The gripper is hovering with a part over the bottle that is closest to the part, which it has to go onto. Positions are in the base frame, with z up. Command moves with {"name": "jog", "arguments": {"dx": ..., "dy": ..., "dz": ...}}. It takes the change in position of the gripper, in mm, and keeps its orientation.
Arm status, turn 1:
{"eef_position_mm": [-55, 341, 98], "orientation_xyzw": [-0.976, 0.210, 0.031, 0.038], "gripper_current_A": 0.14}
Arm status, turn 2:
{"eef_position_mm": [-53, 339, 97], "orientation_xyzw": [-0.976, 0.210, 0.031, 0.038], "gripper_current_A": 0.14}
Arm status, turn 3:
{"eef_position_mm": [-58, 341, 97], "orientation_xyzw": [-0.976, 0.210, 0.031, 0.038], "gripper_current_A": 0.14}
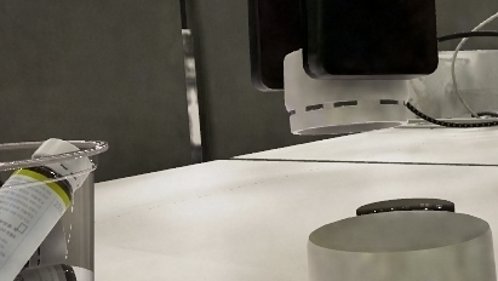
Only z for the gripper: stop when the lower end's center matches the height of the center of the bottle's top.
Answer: {"name": "jog", "arguments": {"dx": 0, "dy": 0, "dz": -16}}

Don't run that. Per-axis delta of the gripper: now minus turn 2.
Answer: [-5, 2, 0]
